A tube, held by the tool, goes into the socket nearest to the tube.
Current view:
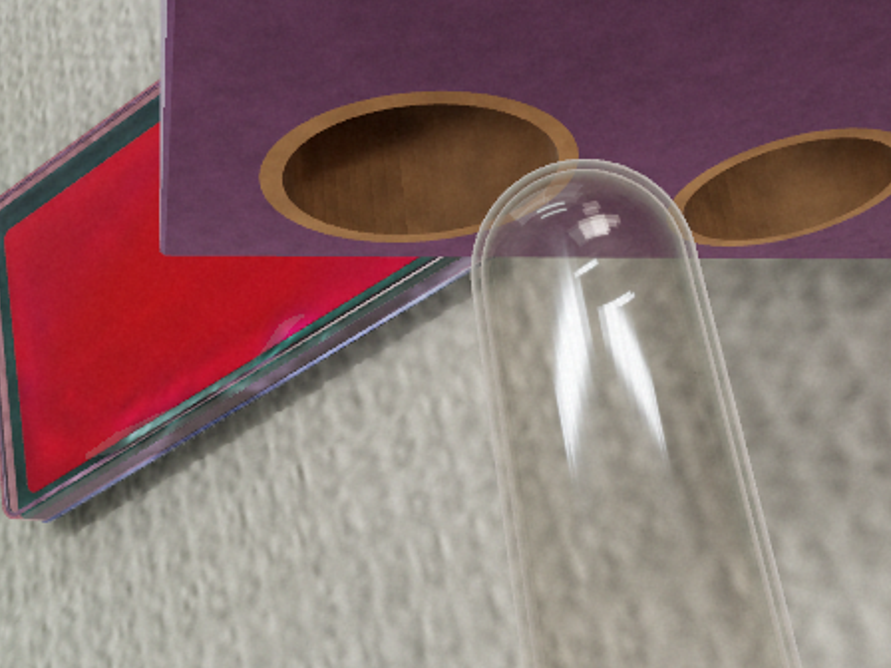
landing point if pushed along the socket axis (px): (562, 151)

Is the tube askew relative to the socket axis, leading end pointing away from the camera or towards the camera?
away

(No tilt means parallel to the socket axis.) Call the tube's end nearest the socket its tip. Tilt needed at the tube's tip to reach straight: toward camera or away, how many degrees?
Toward, 4°
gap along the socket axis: 2.7 mm
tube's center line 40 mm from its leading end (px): (655, 637)
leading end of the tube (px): (566, 176)
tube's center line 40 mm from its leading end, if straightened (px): (650, 638)

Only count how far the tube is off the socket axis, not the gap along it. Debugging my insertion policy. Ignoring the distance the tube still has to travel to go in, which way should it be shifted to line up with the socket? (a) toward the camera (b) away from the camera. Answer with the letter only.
b

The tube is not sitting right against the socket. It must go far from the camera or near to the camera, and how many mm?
Far from the camera, by 1.5 mm.
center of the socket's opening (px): (425, 177)
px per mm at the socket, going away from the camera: 5.1
